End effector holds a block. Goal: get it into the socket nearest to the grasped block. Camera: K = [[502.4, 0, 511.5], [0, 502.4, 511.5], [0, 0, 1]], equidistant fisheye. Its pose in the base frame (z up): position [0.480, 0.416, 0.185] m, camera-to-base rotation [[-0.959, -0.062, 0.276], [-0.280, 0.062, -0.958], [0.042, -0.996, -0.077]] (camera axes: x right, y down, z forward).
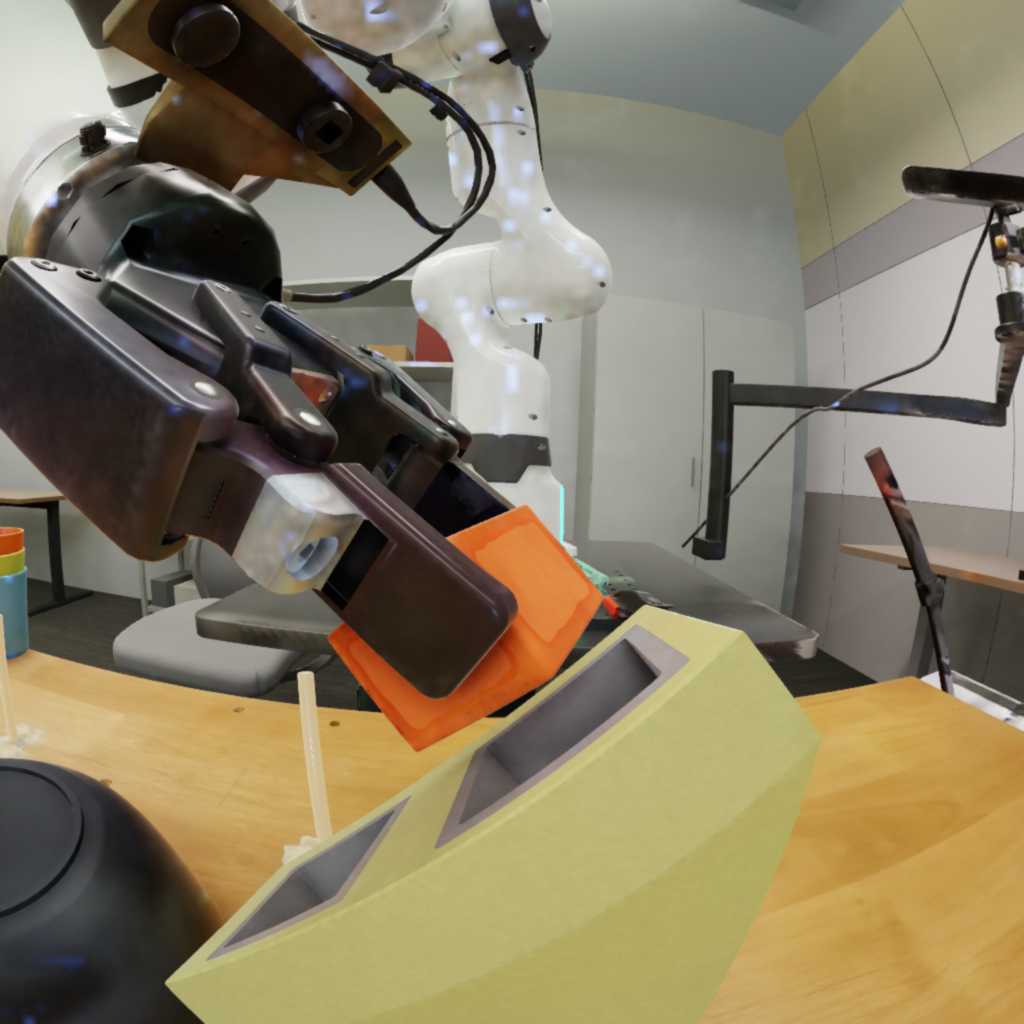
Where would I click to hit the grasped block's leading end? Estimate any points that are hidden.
(515,675)

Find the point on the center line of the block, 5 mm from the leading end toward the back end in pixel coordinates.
(500,656)

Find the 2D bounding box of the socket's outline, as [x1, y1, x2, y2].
[457, 637, 667, 826]

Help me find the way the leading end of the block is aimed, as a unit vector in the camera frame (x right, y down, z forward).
[0.62, 0.78, -0.10]

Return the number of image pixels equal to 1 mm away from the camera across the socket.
1.2

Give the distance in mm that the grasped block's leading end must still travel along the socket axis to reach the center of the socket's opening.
11 mm

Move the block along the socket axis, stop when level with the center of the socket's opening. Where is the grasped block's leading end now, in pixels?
(550,714)

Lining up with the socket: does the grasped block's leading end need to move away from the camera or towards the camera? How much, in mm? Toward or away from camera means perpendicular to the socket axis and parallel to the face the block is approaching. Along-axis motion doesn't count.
7 mm towards

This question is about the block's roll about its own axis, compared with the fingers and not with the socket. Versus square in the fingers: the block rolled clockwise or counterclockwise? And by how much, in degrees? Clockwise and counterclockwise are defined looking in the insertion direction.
7° clockwise

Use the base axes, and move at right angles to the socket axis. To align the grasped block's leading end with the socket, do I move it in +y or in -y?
+y

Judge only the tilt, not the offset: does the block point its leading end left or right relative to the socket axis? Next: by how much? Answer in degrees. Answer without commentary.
1° left

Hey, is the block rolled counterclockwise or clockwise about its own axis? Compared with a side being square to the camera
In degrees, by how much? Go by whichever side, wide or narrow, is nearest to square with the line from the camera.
35° clockwise

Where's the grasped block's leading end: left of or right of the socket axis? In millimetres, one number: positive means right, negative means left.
0

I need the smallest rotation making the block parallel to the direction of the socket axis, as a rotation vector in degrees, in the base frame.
[1, 2, -1]

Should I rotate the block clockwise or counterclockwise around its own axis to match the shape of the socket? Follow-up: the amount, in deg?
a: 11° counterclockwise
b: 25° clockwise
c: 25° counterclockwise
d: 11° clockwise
c

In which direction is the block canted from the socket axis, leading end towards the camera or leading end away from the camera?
Away

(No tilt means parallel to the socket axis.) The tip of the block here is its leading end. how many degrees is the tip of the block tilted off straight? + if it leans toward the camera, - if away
-3°

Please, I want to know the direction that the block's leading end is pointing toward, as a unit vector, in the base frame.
[-0.67, -0.03, -0.75]
